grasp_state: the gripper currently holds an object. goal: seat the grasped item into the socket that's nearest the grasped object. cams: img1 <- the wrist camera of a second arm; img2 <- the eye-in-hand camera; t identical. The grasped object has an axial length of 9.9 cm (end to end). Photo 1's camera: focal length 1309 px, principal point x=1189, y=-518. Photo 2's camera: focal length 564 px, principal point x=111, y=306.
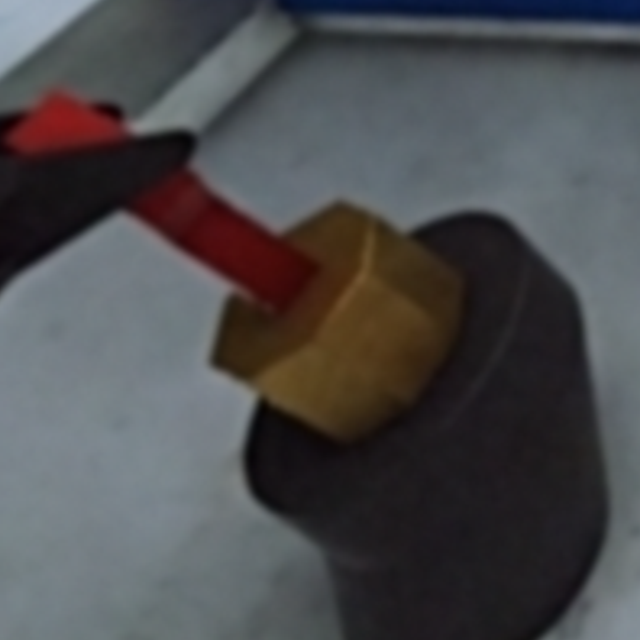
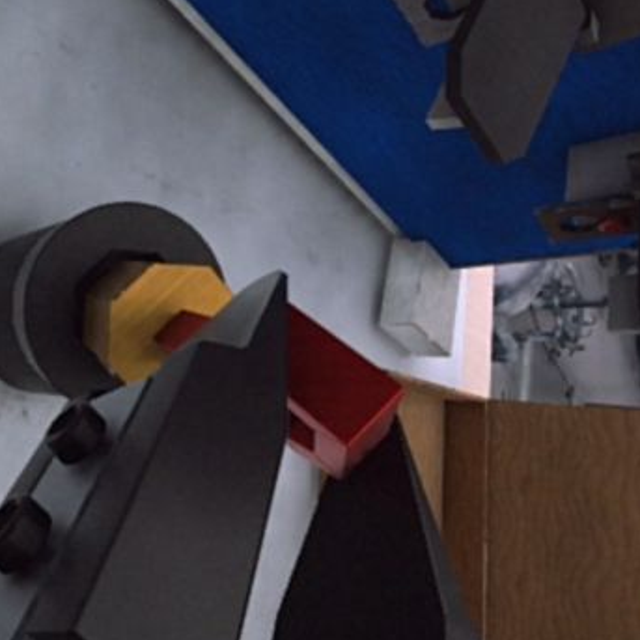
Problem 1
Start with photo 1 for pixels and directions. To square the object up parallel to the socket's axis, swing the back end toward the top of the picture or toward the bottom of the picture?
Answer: Up
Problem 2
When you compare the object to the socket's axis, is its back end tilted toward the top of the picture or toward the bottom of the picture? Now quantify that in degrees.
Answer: 5° down
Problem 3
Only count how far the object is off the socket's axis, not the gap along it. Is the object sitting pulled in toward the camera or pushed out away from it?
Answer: Pulled in toward the camera, 3.6 mm.
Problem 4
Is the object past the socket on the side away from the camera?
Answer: No
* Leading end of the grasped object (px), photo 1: x=391, y=349
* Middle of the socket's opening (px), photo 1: x=388, y=347
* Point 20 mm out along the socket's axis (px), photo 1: x=333, y=299
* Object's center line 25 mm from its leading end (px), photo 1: x=312, y=298
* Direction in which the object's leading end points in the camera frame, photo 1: [0.33, 0.78, 0.53]
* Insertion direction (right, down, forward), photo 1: [0.30, 0.83, 0.48]
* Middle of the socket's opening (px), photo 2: x=131, y=310
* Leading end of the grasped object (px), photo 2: x=140, y=320
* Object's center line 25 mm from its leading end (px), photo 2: x=169, y=331
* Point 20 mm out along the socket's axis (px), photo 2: x=157, y=313
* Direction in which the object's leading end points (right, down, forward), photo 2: [-0.22, -0.09, 0.97]
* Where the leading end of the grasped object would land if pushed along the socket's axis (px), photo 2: x=138, y=320
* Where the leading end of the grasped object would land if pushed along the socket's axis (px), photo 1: x=396, y=354
